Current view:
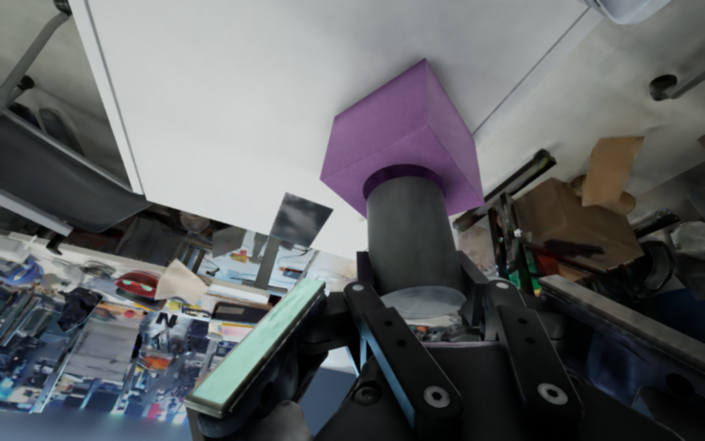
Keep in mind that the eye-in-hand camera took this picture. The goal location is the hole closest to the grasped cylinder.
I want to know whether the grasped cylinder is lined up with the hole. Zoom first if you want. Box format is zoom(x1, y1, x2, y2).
zoom(280, 150, 490, 360)
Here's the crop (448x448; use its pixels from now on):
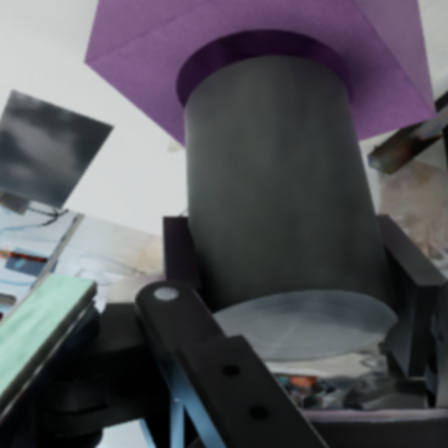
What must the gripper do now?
Tilt the grasped cylinder's tail end 7 deg to the left, pivoting on its leading end. Shift the grasped cylinder 2.8 mm toward the viewer. Then slide it straight in.
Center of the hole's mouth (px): x=263, y=93
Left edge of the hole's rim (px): x=176, y=91
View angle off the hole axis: 50 deg
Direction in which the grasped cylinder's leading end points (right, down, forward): [-0.01, -0.81, 0.58]
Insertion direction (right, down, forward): [0.12, -0.81, 0.57]
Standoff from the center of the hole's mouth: 3.4 mm
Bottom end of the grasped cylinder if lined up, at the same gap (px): x=263, y=102
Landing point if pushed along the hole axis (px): x=264, y=99
